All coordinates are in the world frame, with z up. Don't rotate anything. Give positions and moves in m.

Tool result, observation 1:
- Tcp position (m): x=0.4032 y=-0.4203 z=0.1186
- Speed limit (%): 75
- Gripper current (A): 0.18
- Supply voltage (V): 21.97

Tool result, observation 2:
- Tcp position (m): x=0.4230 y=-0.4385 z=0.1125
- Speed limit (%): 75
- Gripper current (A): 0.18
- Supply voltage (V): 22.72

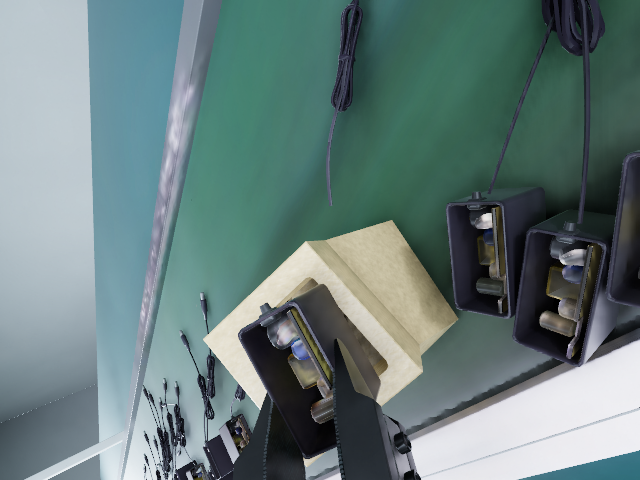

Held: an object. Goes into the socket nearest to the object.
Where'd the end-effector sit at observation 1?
x=0.4032 y=-0.4203 z=0.1186
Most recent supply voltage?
22.72 V
